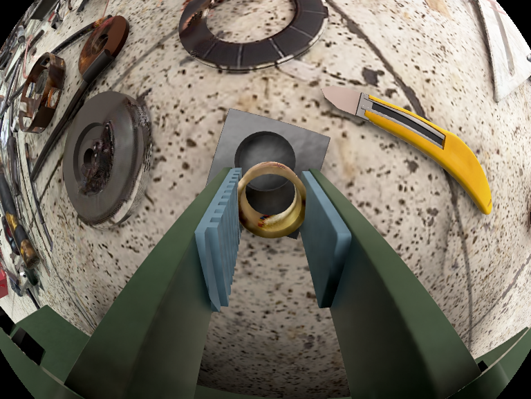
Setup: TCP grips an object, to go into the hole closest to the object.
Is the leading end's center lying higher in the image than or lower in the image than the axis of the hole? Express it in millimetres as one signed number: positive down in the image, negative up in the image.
+13

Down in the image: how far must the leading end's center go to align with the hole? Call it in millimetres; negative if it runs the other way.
-13

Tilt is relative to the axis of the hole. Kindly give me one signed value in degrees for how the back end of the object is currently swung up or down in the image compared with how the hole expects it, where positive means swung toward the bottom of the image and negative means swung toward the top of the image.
+8°

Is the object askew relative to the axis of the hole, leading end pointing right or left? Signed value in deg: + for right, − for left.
-5

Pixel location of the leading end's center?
(270, 192)

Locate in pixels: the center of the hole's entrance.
(264, 161)

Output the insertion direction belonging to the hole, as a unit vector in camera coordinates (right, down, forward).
[0.09, -0.13, 0.99]

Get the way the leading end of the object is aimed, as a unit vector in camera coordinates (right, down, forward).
[0.01, -0.26, 0.97]

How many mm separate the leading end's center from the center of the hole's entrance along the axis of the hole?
Hard to tell from nearly end-on: probably 0 to 11 mm. A look from the side would settle it.

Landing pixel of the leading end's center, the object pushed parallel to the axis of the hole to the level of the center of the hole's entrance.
(271, 191)
